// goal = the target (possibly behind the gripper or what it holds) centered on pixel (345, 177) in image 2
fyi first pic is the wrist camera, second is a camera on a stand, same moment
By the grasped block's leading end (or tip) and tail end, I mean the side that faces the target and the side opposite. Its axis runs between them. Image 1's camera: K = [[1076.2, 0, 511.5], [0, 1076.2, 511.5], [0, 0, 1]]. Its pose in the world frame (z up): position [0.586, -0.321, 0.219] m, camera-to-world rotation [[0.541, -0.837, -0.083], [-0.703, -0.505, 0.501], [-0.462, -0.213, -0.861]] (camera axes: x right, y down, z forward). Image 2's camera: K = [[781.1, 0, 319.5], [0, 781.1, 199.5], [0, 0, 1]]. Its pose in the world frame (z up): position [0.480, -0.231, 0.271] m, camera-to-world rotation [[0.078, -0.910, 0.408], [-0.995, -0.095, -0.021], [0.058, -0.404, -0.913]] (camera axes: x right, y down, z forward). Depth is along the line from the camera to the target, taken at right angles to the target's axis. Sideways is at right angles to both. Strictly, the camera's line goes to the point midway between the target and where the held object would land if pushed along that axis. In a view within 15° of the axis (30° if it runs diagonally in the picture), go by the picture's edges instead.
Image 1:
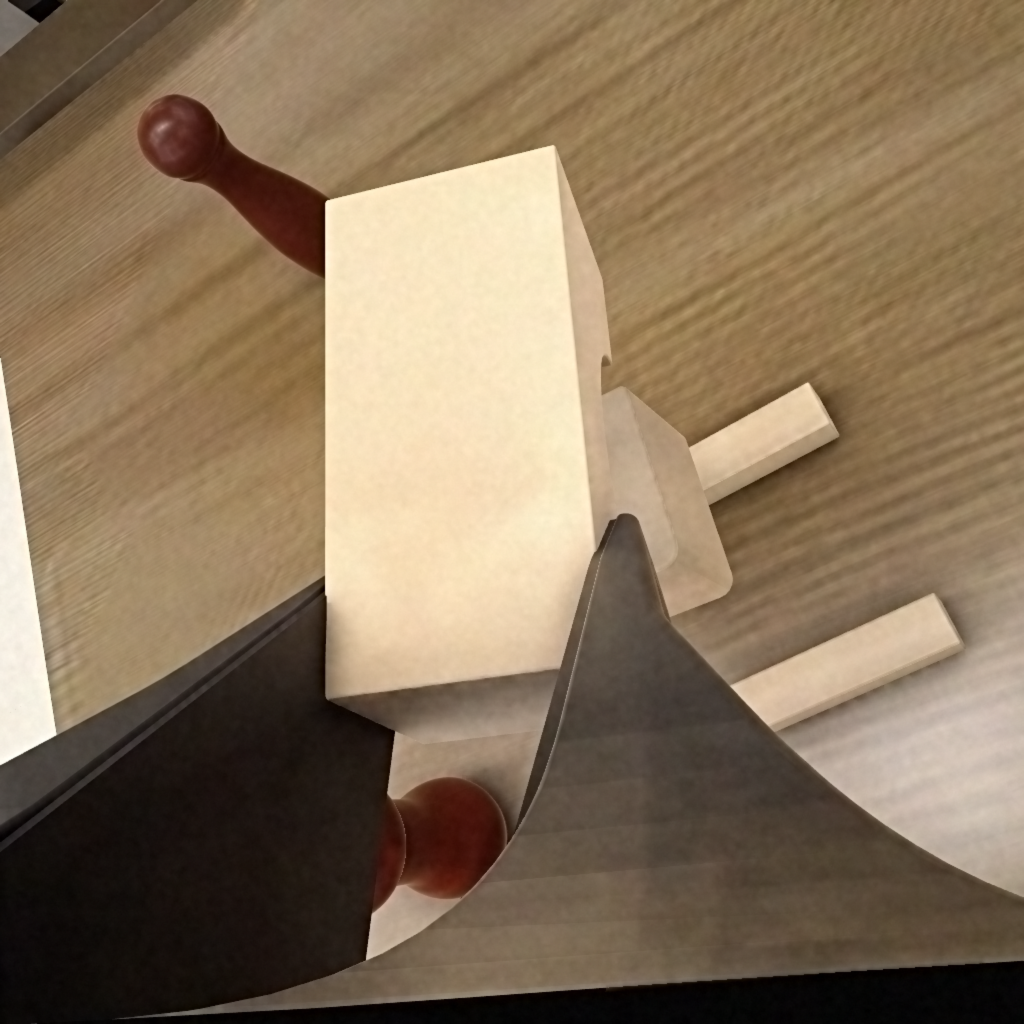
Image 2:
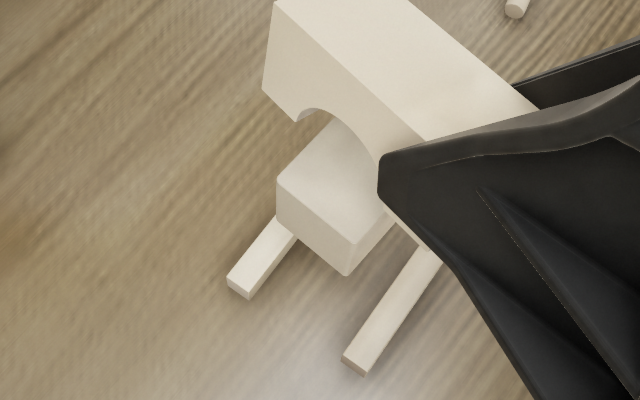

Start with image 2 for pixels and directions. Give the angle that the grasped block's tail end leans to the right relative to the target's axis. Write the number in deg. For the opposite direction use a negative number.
3

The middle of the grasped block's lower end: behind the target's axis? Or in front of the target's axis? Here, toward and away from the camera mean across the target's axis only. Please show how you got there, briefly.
Image 2: leading end at [380, 141], target at [345, 177]
Image 1: leading end at [518, 498], target at [572, 504]
Let g be the gap along the axis, d the offset away from image 2's camera, and s the offset to the right in image 2
s ≈ 7.0 mm
In image 2 it looks 10.8 mm out along the axis: 0.44 g + 0.9 d - 0.03 s = 10.8
In image 1 it looks 6.7 mm out along the axis: 0.47 g - 0.22 d - 0.86 s = 6.7
Solving: g = 26.7 mm, d = -0.8 mm
Final answer: in front

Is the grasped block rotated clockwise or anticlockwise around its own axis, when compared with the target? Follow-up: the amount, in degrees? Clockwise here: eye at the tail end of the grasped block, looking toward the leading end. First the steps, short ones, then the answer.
Across its leading end, its midline runs from [302, 68] to [467, 223]
Matched to the target, that would run from [289, 76] to [480, 212]
So it's rolled about 10° clockwise
Final answer: clockwise, 10°

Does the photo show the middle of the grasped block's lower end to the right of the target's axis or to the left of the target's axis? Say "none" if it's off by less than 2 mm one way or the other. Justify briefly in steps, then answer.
Leading end at [380, 141], target at [345, 177]
Gap along the axis ≈ 26.8 mm
Pushed straight on, it lands at [368, 185]
Its miss has a component of 24.4 px to the right
Scale that way ≈ 3.5 px/mm
Offset = 24.4 / 3.5 = 7.0 mm
Final answer: right

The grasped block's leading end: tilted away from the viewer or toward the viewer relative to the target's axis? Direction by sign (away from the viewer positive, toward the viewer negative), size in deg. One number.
-14

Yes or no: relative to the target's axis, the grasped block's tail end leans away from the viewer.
yes

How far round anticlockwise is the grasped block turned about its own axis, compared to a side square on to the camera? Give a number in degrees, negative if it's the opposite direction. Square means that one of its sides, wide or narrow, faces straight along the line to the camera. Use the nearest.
-32
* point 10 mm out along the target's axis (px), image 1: [544, 490]
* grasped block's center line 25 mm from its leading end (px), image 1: [459, 416]
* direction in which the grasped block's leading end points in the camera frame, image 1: [0.27, 0.35, 0.90]
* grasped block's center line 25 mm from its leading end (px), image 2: [404, 71]
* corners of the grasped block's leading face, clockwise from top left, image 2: [260, 89], [341, 48], [505, 196], [427, 253]
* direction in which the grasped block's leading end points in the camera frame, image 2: [-0.16, 0.59, 0.79]
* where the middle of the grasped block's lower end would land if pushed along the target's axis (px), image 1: [598, 537]

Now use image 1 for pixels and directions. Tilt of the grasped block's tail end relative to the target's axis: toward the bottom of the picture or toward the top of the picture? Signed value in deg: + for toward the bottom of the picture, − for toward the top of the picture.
-12

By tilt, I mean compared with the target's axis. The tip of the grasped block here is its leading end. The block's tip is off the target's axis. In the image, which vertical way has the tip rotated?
Down
